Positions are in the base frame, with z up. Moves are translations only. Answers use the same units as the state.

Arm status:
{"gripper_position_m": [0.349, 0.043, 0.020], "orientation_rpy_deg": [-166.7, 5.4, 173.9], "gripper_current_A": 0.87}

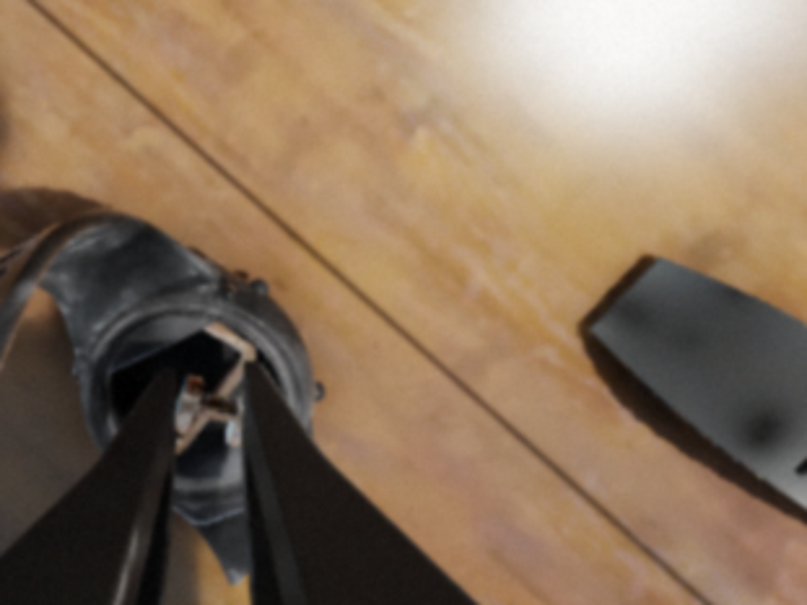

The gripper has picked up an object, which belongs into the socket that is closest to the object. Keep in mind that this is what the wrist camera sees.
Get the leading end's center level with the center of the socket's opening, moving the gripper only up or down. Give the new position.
[0.349, 0.043, 0.017]
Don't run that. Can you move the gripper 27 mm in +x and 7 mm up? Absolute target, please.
[0.376, 0.043, 0.027]
